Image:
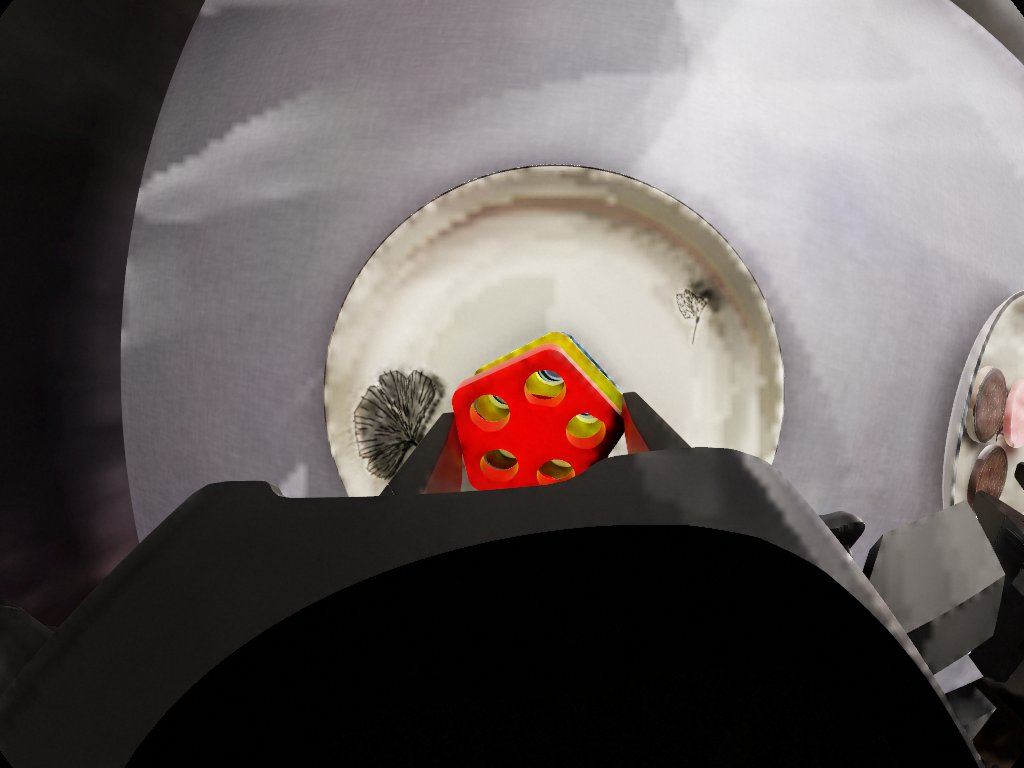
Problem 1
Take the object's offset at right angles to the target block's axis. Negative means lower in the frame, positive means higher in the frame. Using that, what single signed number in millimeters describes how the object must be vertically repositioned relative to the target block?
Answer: +2.5 mm

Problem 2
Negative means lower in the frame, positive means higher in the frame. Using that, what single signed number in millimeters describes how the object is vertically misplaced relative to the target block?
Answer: -2.5 mm

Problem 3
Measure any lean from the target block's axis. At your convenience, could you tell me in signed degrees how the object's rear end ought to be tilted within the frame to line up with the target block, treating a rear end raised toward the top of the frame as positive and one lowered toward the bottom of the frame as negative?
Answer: +13°

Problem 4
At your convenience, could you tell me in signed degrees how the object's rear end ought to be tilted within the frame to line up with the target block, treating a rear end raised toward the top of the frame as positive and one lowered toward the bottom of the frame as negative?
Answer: +13°

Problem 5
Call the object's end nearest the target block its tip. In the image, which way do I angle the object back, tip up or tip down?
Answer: Tip down

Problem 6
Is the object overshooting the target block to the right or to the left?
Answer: left

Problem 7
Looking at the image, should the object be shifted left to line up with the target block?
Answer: No

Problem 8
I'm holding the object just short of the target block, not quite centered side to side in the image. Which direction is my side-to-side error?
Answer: Leftward.
